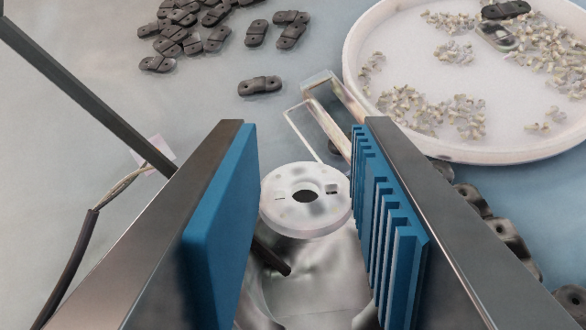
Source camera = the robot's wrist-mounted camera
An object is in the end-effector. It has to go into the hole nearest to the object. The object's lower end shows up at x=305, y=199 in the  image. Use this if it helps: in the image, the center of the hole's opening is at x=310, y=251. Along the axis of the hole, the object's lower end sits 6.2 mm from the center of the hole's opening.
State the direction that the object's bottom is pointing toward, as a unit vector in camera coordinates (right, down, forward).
[0.04, 0.75, 0.66]
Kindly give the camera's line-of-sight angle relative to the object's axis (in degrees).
43°
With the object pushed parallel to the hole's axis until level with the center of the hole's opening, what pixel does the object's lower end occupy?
x=307, y=209
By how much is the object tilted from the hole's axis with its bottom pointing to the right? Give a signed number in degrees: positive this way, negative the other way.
-9
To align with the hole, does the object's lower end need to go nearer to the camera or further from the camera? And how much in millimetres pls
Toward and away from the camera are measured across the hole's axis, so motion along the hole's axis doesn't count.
Nearer, 12 mm
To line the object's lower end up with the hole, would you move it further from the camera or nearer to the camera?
Nearer
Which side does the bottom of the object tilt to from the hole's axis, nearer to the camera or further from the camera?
Nearer
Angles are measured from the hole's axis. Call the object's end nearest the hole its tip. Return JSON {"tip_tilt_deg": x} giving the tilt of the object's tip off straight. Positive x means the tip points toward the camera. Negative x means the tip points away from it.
{"tip_tilt_deg": 14}
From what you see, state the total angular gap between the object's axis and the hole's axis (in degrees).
17°
